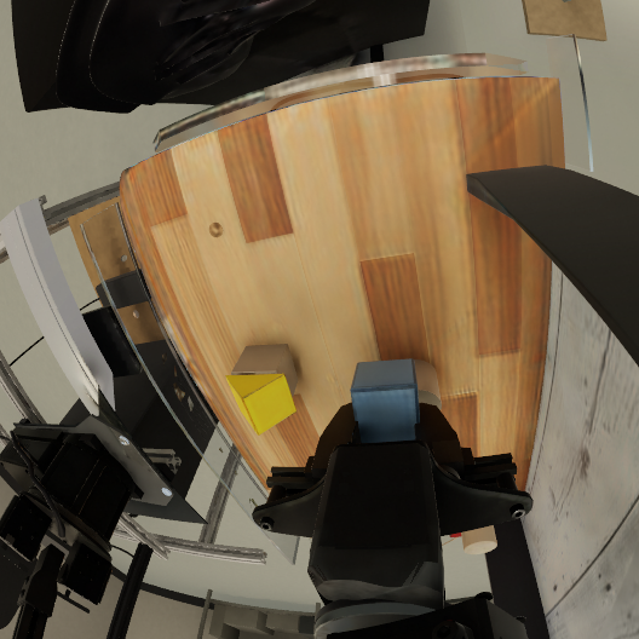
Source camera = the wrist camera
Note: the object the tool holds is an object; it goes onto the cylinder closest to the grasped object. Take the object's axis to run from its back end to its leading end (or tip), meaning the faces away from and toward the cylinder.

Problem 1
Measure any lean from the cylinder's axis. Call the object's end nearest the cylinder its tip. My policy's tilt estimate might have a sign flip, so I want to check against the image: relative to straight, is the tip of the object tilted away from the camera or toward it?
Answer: The tip is tilted away from the camera.
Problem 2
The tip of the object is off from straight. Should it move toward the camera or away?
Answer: toward
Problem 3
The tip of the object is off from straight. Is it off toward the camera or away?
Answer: away
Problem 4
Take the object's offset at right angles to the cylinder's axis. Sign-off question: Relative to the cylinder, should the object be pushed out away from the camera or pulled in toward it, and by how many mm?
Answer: Out away from the camera, 15.0 mm
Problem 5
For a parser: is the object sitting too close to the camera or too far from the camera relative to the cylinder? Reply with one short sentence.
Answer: It is too close to the camera.
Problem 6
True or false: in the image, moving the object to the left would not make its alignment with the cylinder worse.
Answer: False
